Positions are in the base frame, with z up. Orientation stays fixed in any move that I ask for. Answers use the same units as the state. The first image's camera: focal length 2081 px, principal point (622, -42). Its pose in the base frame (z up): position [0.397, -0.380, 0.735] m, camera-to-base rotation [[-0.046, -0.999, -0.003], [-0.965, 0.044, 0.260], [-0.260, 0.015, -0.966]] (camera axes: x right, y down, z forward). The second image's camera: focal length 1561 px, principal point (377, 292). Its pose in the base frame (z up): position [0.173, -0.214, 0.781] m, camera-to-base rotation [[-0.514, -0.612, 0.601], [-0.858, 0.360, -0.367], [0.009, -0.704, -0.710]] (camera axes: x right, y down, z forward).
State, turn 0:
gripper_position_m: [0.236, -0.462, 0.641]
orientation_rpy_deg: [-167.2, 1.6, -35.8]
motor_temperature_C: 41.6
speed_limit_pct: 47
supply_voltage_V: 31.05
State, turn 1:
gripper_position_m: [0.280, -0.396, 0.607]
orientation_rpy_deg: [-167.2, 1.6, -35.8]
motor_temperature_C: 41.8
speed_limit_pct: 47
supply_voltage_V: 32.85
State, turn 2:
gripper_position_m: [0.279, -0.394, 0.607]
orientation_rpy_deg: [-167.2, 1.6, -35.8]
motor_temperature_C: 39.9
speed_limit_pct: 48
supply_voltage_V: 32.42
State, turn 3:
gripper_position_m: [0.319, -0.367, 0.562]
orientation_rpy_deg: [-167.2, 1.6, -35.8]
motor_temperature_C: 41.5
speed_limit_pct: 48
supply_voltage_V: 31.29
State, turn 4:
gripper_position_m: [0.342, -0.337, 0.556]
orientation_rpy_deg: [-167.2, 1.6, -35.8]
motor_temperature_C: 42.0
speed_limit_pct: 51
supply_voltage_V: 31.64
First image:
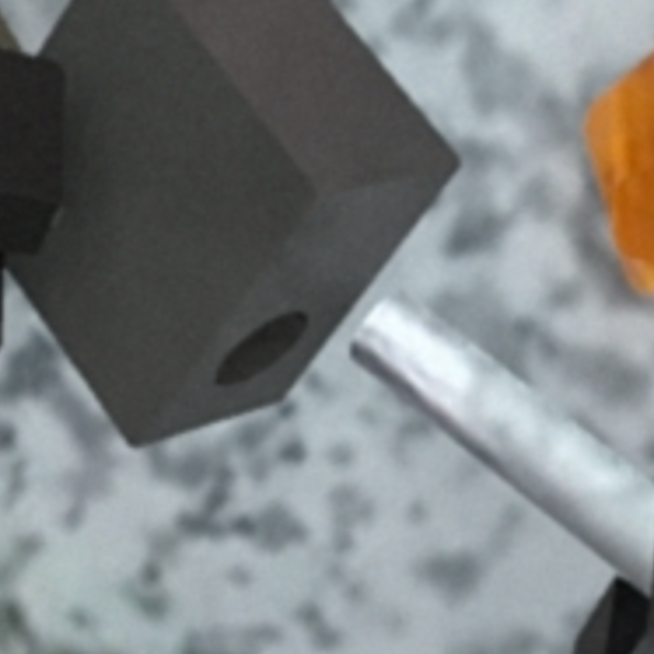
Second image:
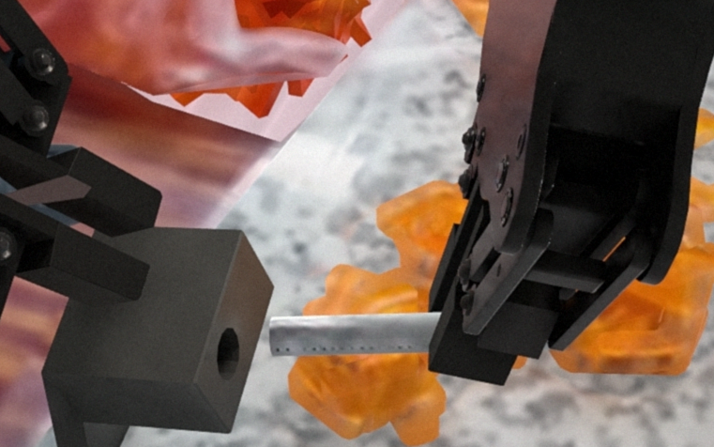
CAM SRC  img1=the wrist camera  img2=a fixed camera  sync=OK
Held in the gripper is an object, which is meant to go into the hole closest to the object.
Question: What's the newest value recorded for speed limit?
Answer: 51%

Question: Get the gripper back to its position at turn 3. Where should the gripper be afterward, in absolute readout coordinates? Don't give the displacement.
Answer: [0.319, -0.367, 0.562]
